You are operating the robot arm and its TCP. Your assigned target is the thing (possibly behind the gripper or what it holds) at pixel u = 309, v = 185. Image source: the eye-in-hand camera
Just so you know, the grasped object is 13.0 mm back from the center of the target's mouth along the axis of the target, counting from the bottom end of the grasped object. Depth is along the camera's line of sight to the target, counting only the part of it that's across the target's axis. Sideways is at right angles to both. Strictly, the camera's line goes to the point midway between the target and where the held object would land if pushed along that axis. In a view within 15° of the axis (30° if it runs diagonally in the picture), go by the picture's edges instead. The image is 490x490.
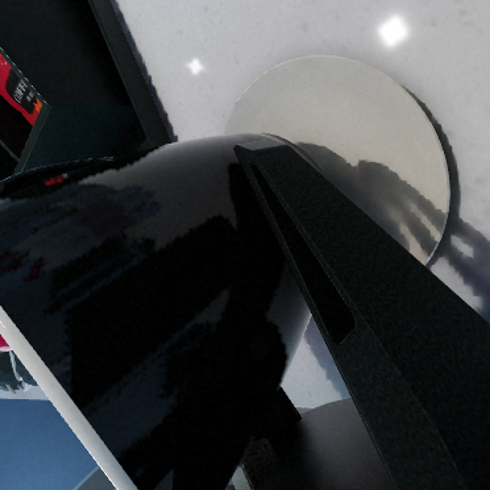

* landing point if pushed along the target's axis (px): (288, 191)

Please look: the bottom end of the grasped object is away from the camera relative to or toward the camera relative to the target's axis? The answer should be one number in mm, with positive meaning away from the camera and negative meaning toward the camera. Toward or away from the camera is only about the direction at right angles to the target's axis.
12.2

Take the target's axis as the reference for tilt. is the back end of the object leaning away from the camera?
yes
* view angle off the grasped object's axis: 48°
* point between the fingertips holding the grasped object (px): (211, 220)

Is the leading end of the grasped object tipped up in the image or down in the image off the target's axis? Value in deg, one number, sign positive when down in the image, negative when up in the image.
-11

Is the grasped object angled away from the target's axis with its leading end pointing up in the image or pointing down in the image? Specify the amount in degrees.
up, 11°
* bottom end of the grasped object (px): (274, 198)
